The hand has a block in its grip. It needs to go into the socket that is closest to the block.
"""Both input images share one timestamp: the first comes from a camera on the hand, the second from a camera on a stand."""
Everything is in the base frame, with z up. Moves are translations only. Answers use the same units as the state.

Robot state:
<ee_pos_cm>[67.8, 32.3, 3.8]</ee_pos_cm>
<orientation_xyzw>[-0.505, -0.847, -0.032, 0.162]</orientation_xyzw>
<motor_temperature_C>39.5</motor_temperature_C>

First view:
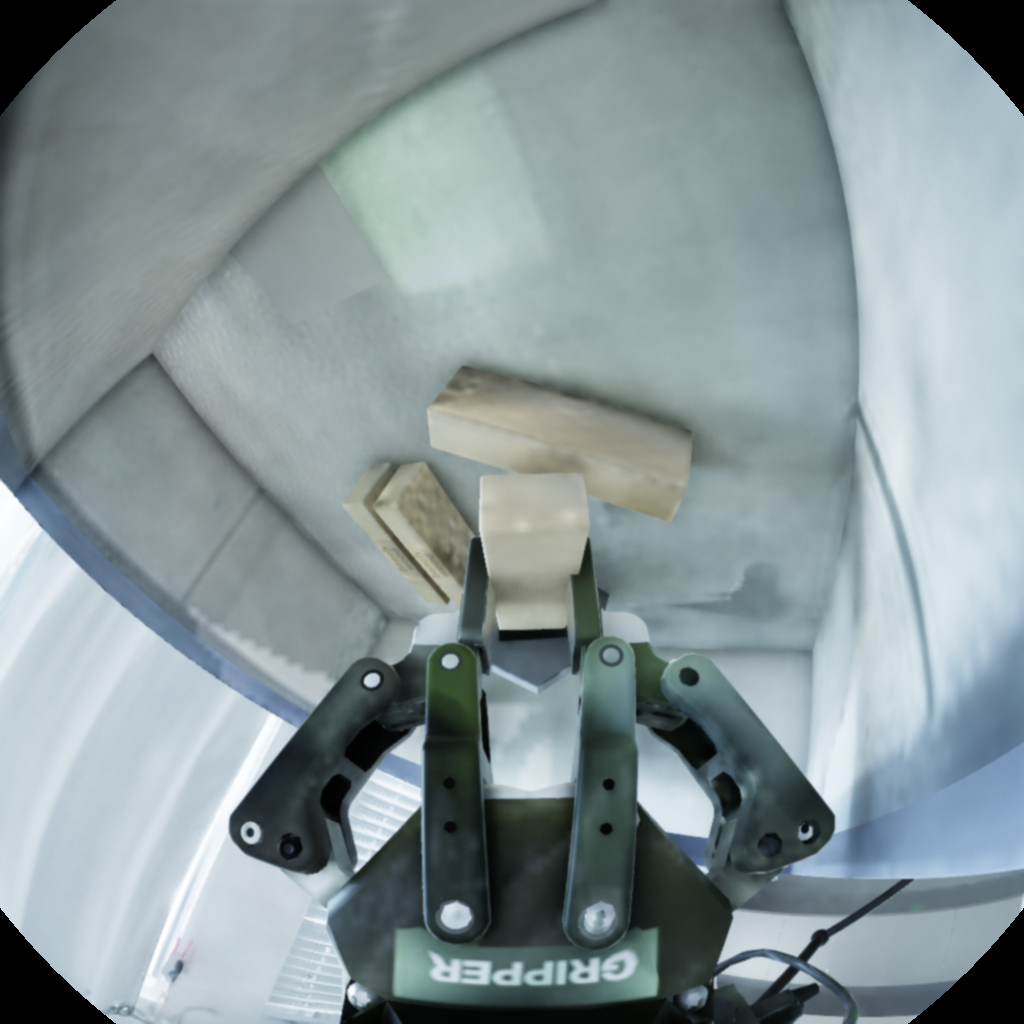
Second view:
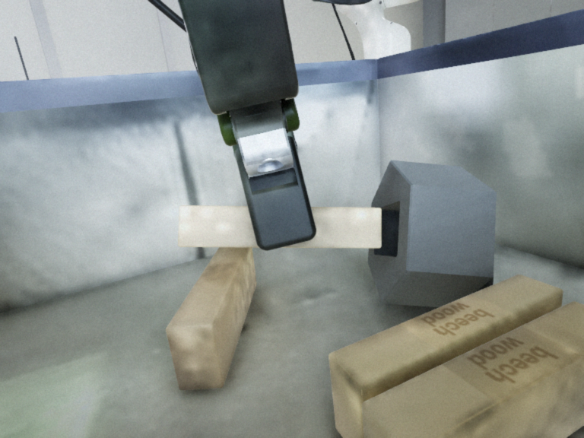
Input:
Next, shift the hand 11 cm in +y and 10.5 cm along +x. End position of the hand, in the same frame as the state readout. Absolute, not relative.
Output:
[78.3, 43.3, 3.8]
